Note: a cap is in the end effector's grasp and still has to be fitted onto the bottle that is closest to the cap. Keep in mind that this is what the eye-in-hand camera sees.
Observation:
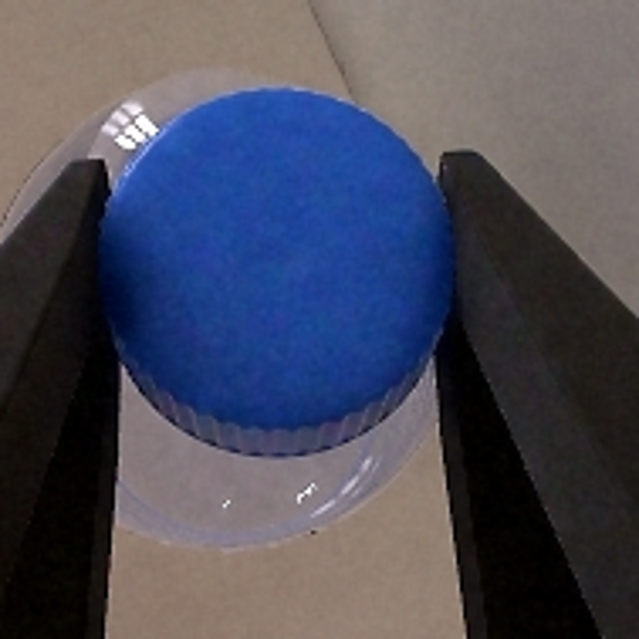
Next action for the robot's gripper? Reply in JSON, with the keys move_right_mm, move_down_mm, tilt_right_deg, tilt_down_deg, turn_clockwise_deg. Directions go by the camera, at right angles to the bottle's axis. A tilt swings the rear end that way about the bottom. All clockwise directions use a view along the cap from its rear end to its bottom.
{"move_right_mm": -5.6, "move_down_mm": -11.1, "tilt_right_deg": 1, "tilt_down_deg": 3, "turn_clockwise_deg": 0}
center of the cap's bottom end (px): (275, 292)
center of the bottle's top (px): (215, 193)
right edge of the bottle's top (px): (349, 193)
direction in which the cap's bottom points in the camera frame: [-0.01, 0.27, 0.96]
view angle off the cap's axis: 16°
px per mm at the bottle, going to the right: 10.4
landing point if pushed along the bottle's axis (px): (273, 307)
